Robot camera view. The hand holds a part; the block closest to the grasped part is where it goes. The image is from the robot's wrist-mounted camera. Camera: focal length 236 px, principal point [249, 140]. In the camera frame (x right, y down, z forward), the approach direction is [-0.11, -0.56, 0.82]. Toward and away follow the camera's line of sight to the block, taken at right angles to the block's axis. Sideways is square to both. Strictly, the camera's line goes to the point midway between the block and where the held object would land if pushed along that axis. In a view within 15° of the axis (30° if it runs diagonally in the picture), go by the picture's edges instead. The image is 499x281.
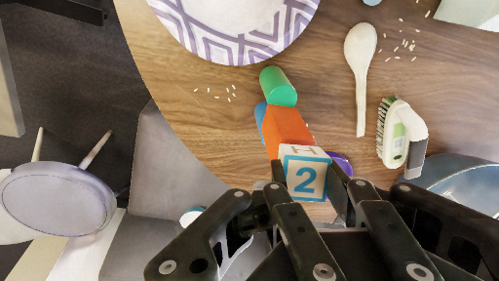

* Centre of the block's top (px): [293, 154]
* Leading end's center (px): [297, 164]
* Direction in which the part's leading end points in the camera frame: [0.02, -0.23, 0.97]
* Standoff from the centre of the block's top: 10.6 mm
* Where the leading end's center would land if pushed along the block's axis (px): [293, 155]
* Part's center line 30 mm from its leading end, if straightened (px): [309, 193]
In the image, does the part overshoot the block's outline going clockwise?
No.
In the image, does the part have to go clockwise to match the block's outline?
Yes.
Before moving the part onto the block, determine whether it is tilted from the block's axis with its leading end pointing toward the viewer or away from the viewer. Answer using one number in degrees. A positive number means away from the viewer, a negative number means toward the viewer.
22
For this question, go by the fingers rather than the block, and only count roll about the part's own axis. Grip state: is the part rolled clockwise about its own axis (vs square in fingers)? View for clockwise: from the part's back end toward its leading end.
Yes
